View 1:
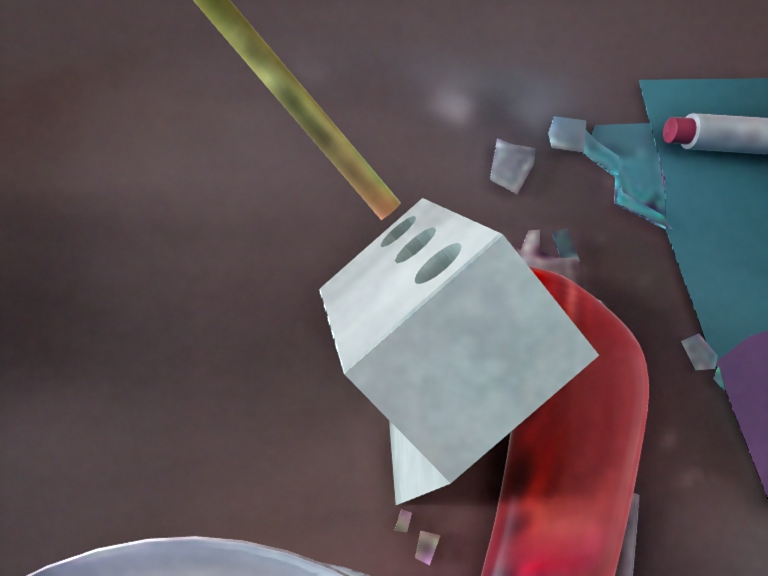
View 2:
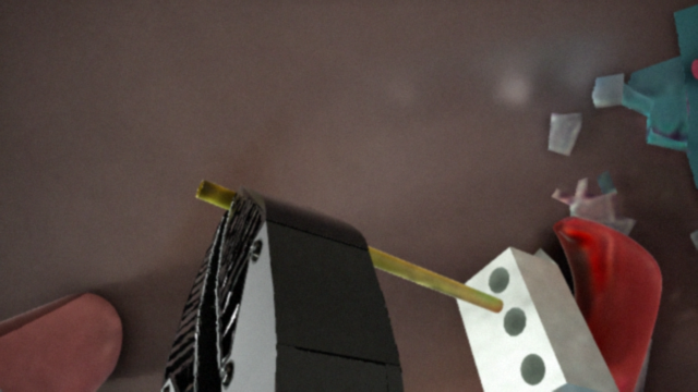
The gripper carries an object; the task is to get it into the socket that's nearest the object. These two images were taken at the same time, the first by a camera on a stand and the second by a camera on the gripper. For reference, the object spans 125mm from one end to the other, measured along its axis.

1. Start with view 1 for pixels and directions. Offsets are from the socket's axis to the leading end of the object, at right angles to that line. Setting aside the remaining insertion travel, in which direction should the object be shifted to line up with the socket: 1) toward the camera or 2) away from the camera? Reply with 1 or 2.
1
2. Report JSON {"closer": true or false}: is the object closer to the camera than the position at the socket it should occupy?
{"closer": false}
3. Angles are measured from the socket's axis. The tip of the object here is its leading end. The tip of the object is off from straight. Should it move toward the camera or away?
away
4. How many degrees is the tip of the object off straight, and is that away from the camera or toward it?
4°, toward the camera
